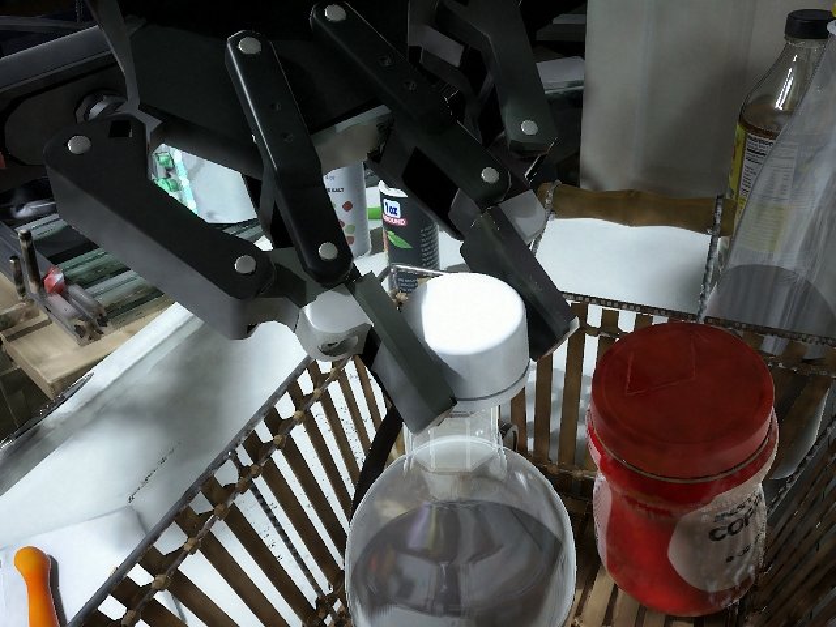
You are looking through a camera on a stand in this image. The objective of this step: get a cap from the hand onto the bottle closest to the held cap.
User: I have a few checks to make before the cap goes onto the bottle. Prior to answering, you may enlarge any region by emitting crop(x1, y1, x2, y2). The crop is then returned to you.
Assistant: crop(350, 240, 570, 460)
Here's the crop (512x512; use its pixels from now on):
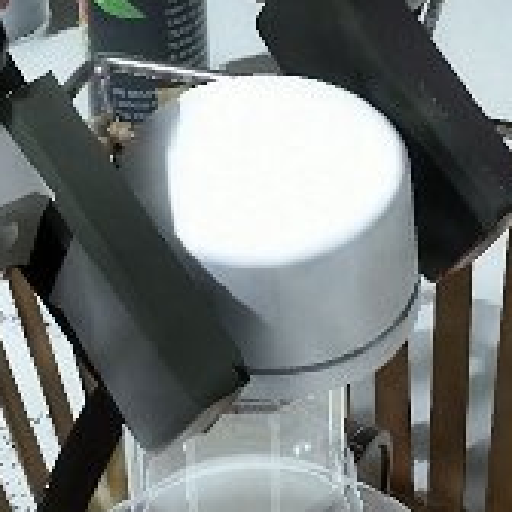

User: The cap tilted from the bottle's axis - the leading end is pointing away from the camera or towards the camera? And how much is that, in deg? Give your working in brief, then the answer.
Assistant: Leading end at (275, 296)
20 mm back along its center line: (265, 158)
If it were straight, that would be at (270, 143)
The difference has a component of 13.3 px towards the camera
At about 5.11 px/mm, that's 13.3 / 5.11 = 2.6 mm
Its rear end leans asin(2.6 / 20) = 7° that way, so its leading end points away from the camera
Answer: 7° away

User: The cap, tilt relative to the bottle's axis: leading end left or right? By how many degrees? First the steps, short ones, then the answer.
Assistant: Leading end at (275, 296)
20 mm back along its center line: (265, 158)
If it were straight, that would be at (270, 143)
The difference has a component of 5.9 px left
At about 9.58 px/mm, that's 5.9 / 9.58 = 0.6 mm
Its rear end leans asin(0.6 / 20) = 2° that way, so its leading end points right
Answer: 2° right
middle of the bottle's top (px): (233, 350)
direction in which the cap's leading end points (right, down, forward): [0.09, 0.76, 0.64]
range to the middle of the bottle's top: 22.3 cm
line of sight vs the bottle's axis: 52°
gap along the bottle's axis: 6.7 mm
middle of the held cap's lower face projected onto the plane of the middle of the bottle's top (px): (277, 344)
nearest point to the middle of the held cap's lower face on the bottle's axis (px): (231, 302)
